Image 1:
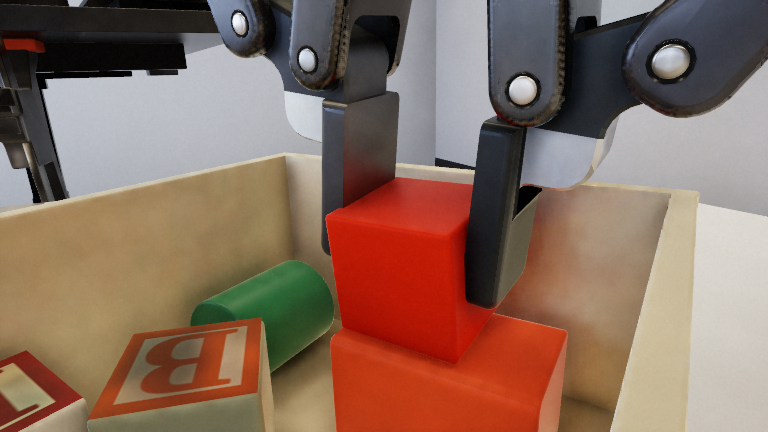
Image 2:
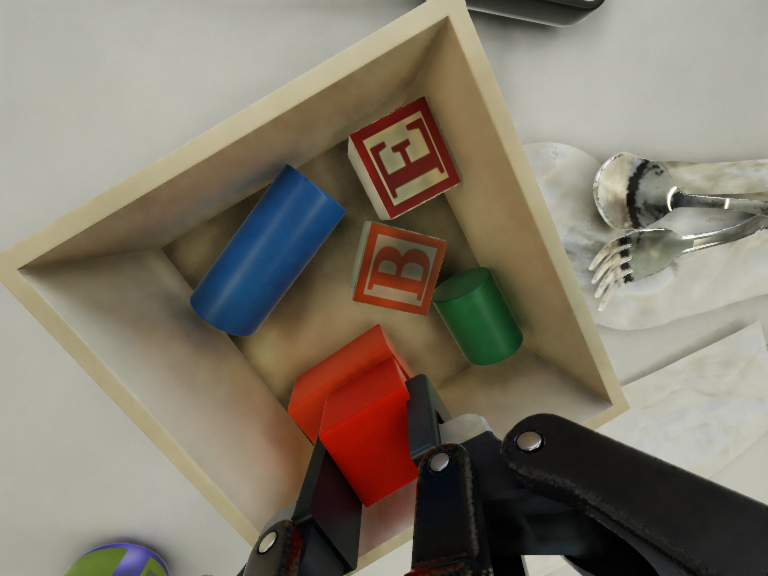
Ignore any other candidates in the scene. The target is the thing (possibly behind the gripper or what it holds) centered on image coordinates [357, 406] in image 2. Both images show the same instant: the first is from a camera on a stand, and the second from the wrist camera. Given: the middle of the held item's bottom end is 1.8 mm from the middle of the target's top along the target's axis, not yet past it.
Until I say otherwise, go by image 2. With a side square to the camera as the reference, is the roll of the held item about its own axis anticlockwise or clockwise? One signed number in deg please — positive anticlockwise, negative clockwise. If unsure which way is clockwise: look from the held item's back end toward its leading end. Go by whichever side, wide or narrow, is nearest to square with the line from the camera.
22
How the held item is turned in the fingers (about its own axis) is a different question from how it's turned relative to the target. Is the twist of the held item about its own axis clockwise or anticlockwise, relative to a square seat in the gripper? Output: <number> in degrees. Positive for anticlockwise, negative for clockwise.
-1
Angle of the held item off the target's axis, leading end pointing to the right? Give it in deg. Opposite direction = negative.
2
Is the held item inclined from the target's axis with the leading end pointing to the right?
Yes
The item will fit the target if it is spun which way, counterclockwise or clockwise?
counterclockwise
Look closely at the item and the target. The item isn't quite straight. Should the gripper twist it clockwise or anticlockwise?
anticlockwise
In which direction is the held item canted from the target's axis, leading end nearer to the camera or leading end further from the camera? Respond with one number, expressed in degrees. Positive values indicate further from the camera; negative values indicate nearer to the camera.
6
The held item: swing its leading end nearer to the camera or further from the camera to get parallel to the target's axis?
Nearer
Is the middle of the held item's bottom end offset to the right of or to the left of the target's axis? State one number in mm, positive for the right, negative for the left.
7.9
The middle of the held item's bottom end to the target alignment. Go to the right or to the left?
Left
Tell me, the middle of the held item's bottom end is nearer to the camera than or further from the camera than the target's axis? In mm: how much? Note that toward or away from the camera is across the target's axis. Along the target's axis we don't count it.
0.6 mm nearer
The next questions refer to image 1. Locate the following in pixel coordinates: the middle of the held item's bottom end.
x=425, y=312
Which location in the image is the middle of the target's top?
x=449, y=332
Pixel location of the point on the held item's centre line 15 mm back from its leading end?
x=421, y=257
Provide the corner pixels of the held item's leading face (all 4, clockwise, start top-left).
x=340, y=328, x=404, y=273, x=506, y=297, x=456, y=367
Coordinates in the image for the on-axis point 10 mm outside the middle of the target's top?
x=450, y=293
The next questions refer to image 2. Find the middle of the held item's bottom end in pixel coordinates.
x=377, y=404
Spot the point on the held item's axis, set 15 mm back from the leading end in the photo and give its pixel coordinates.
x=380, y=424
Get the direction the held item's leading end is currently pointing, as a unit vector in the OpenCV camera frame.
[-0.09, -0.12, 0.99]
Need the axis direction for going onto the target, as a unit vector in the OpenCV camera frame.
[-0.13, -0.21, 0.97]
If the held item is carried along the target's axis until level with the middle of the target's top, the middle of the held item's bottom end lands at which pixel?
x=377, y=401
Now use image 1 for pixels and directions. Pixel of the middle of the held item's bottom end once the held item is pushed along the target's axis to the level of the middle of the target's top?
x=425, y=319
